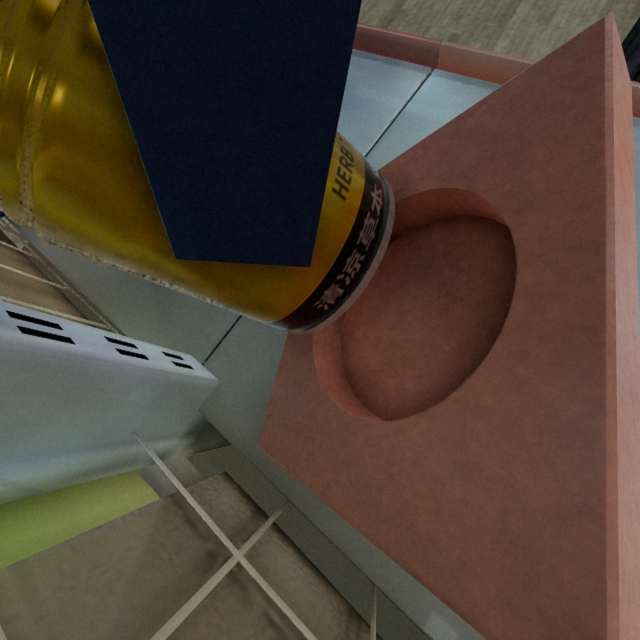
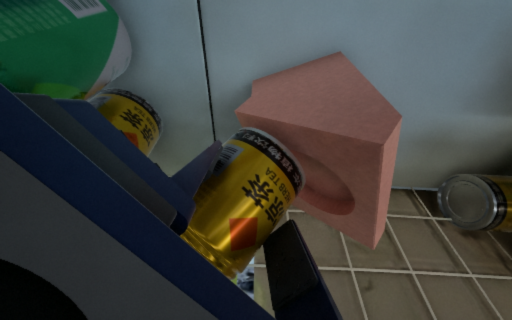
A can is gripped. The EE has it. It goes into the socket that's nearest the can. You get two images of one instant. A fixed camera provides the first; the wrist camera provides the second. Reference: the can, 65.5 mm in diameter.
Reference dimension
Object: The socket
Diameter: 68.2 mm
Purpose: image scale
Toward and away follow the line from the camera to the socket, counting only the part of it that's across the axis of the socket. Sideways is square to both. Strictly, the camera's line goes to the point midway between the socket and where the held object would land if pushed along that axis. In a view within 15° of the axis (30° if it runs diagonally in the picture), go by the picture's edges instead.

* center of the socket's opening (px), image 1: (382,298)
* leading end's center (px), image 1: (324,253)
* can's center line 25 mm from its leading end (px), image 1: (267,218)
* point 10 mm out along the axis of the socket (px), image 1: (357,284)
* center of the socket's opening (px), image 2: (309,183)
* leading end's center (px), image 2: (268,160)
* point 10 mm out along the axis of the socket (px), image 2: (301,193)
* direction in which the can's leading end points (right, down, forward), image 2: [0.62, -0.68, 0.39]
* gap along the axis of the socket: 6.5 mm
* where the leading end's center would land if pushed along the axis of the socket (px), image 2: (273,155)
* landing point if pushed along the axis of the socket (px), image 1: (336,261)

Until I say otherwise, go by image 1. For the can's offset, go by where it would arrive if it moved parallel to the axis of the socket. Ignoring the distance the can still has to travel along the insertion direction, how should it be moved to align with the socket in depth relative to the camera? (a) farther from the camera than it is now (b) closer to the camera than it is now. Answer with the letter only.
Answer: b

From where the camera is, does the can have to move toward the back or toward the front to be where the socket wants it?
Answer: front

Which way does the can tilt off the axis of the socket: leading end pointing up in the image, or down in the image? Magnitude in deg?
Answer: 2 degrees down

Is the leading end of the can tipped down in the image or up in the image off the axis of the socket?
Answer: down

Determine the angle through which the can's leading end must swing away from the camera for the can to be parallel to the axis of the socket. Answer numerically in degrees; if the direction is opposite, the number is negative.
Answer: -2

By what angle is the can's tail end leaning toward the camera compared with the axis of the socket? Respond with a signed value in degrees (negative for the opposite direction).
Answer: 2

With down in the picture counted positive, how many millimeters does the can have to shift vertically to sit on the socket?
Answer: 3.4 mm

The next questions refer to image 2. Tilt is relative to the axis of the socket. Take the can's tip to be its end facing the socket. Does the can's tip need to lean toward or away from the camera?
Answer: It needs to lean toward the camera.

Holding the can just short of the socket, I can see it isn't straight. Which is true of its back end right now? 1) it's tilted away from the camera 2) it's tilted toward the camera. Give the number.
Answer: 2

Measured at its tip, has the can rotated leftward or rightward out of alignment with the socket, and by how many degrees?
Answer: Leftward, 2°

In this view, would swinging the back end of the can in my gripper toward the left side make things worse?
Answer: No
